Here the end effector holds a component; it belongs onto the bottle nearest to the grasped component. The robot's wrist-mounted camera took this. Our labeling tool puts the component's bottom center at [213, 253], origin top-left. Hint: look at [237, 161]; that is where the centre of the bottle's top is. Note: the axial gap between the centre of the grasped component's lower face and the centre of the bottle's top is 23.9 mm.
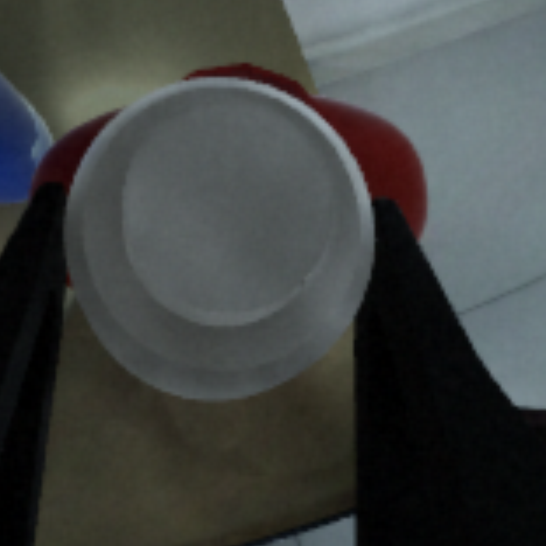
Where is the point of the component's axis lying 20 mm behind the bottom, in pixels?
[220, 226]

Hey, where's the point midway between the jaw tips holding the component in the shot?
[217, 211]

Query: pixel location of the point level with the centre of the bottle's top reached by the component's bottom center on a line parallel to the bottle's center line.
[211, 268]

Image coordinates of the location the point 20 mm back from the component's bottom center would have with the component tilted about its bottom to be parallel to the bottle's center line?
[216, 237]

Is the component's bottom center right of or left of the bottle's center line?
Left

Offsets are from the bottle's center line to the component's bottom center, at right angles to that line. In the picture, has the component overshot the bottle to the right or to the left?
It has overshot to the left.

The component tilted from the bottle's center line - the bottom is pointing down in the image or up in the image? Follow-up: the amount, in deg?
4.3° down

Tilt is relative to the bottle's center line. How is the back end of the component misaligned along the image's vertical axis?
Tilted up

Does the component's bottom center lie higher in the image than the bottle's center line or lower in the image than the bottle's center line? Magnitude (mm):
21 mm lower

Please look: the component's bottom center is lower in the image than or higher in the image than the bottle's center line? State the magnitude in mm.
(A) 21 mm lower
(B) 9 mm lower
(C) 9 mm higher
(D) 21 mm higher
A

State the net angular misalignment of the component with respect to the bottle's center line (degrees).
4.7

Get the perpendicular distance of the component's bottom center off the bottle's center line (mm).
21
